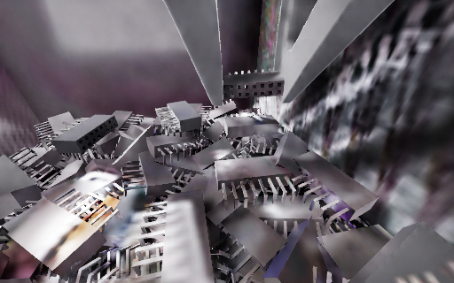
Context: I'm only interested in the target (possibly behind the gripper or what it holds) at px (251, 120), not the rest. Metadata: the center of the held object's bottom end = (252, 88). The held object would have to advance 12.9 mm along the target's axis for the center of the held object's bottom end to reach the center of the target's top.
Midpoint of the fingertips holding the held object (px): (249, 94)
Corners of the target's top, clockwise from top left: (224, 117), (271, 114), (279, 123), (227, 127)
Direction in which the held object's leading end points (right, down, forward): [0.15, 0.74, 0.65]
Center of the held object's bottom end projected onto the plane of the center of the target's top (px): (249, 120)
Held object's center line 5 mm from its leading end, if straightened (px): (253, 73)
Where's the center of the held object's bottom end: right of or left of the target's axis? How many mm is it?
Left, 0.5 mm
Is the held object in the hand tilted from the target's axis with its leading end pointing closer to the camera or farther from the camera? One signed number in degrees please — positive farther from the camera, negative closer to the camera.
10
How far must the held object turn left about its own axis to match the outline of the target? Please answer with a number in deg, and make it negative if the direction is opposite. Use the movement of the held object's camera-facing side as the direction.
-18
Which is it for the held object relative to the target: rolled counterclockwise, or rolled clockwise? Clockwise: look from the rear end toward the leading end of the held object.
Clockwise
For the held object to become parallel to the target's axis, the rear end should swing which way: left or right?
Right
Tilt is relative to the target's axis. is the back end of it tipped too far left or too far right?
left
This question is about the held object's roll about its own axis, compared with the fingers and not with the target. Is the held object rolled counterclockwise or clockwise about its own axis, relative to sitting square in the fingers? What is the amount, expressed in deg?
Clockwise, 12°
